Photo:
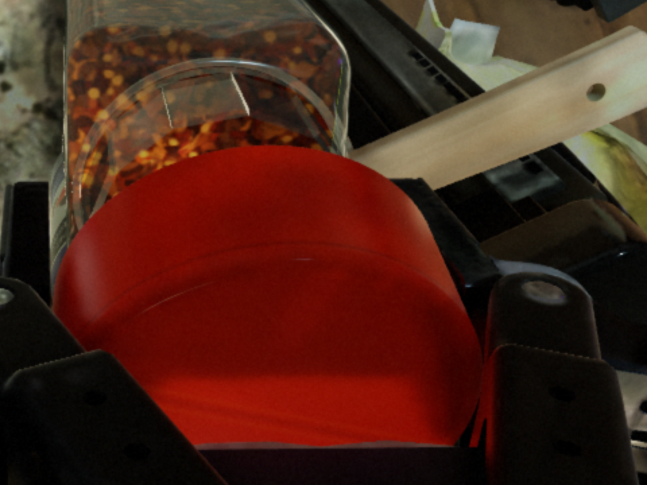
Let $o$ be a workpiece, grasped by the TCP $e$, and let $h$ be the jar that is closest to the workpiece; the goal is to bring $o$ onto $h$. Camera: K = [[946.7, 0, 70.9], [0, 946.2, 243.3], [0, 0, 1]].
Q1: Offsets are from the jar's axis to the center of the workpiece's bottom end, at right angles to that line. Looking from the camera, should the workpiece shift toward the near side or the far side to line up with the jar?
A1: Far side

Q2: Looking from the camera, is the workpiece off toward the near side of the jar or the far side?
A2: Near side

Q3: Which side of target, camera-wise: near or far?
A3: Near.

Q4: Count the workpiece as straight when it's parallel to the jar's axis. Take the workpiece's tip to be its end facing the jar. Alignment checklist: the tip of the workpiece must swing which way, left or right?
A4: left

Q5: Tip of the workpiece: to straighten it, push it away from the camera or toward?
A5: Away

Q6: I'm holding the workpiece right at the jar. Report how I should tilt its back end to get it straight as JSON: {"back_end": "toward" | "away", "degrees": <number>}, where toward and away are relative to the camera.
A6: {"back_end": "toward", "degrees": 11}
